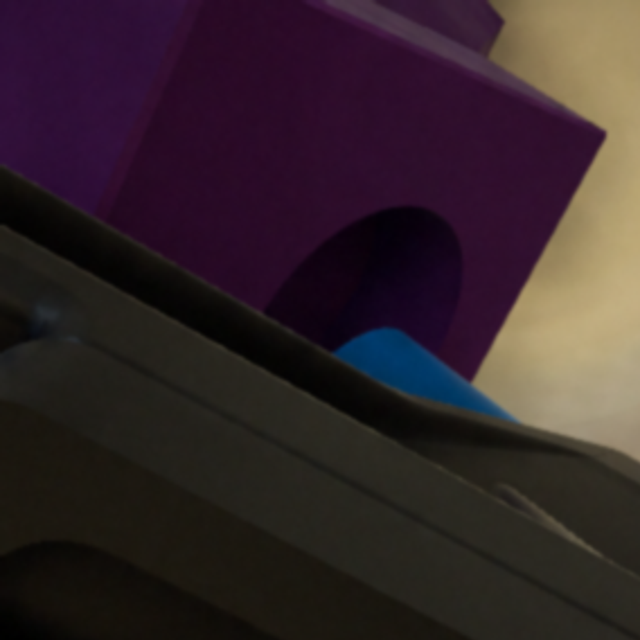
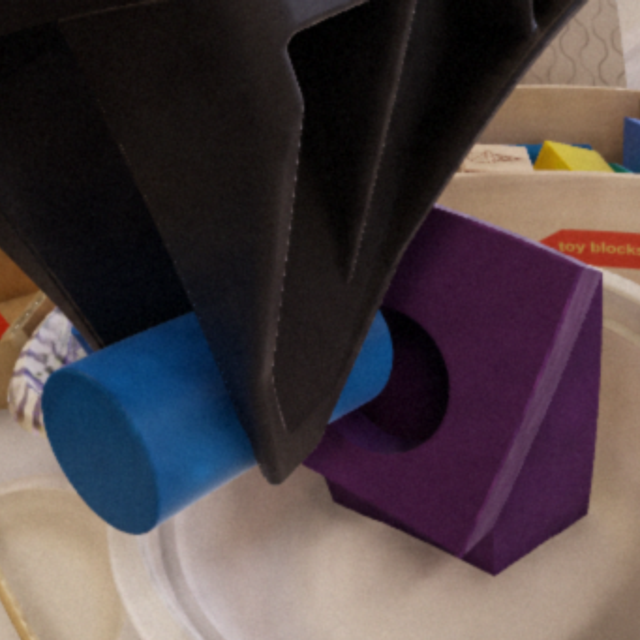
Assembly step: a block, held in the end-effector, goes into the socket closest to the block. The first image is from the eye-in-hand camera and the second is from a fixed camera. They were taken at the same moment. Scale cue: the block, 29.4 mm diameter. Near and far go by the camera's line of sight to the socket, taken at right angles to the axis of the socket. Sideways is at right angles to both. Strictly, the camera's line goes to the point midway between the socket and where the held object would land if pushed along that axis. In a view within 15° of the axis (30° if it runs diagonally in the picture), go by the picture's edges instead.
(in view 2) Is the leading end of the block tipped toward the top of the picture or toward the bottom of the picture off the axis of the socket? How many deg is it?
up, 7°

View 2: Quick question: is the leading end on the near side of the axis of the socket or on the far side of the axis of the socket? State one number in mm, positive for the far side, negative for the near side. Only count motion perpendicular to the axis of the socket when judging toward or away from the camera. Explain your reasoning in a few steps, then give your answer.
View 2: leading end at [332, 339], socket at [376, 380]
View 1: leading end at [311, 442], socket at [356, 340]
Let g be the gap along the axis, d the offset away from view 2's camera, and s the offset downward in view 2
s ≈ -10.6 mm
In view 2 it looks 5.4 mm out along the axis: 0.48 g + 0.87 d + 0.07 s = 5.4
In view 1 it looks 2.8 mm out along the axis: 0.84 g + 0.44 d + 0.31 s = 2.8
Solving: g = 5.0 mm, d = 4.3 mm
Final answer: 4.3

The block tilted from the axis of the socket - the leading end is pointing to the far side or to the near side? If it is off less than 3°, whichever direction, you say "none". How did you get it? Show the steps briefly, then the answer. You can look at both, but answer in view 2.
Leading end at [332, 339]
50 mm back along its center line: [139, 430]
If it were straight, that would be at [156, 381]
The difference has a component of 39.1 px to the far side
At about 4.39 px/mm, that's 39.1 / 4.39 = 8.9 mm
Its rear end leans asin(8.9 / 50) = 10° that way, so its leading end points to the near side
Final answer: near side

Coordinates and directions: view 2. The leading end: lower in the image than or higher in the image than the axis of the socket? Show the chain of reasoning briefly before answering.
Leading end at [332, 339], socket at [376, 380]
Gap along the axis ≈ 5.0 mm
Pushed straight in, it lands at [344, 336]
Its miss has a component of 50.3 px toward the top of the picture
Scale that way ≈ 4.75 px/mm
Offset = 50.3 / 4.75 = 10.6 mm
Final answer: higher
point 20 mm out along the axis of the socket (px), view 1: [490, 444]
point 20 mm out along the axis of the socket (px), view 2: [326, 396]
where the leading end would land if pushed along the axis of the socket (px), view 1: [279, 415]
